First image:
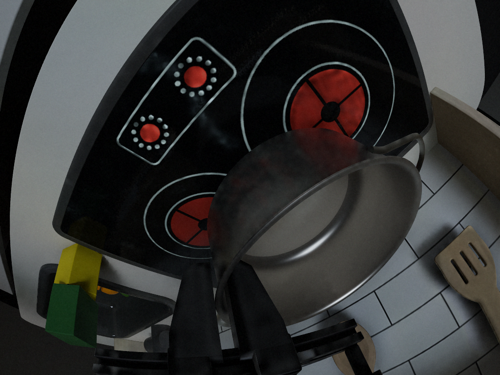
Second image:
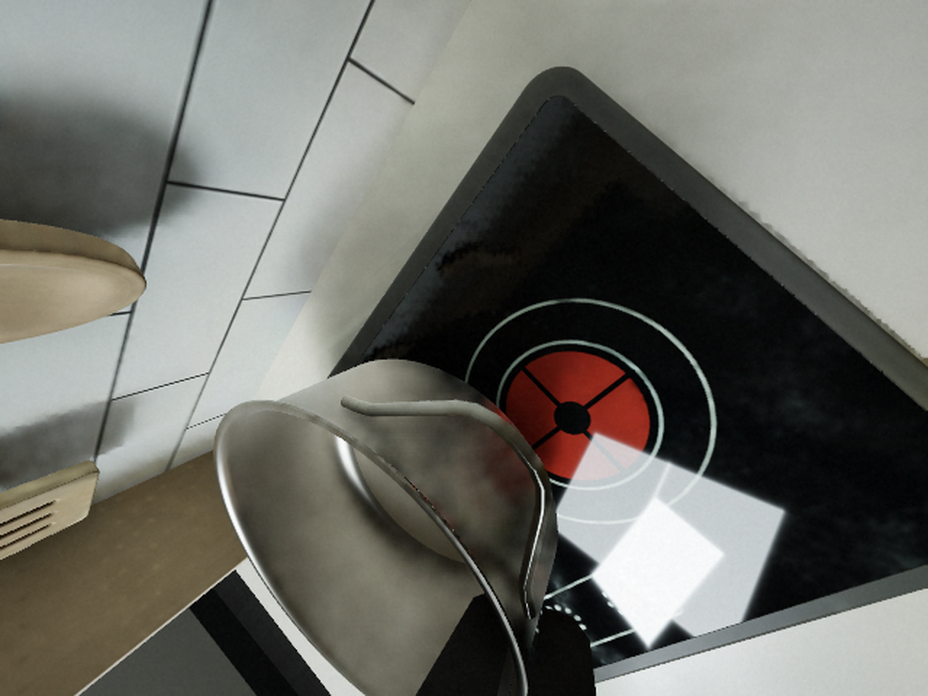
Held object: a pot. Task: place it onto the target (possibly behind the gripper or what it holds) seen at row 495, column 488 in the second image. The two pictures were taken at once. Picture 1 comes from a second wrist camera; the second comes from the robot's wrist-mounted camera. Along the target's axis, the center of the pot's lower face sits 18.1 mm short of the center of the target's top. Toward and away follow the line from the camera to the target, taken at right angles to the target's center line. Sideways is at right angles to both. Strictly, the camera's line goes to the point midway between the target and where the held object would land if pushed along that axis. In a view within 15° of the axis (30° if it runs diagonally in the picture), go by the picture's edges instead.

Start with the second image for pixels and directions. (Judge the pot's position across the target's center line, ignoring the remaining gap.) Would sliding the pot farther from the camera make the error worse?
No
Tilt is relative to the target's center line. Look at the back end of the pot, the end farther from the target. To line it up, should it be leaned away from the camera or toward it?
Toward it
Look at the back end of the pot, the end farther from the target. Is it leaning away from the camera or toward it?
Away
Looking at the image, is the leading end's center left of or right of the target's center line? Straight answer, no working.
Left
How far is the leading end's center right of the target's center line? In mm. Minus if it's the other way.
-24.6
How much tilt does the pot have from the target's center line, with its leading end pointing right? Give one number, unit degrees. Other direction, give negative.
1
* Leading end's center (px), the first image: (291, 206)
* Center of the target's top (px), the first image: (259, 169)
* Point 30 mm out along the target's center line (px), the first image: (274, 202)
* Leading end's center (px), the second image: (433, 474)
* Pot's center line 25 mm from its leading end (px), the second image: (394, 517)
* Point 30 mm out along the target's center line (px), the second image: (461, 543)
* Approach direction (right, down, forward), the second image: [0.41, -0.24, 0.88]
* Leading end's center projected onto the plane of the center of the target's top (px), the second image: (452, 452)
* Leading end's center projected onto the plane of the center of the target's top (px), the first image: (281, 188)
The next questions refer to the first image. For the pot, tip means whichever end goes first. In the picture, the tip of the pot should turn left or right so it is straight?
right
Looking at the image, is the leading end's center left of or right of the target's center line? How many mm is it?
7.6 mm right
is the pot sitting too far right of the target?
yes
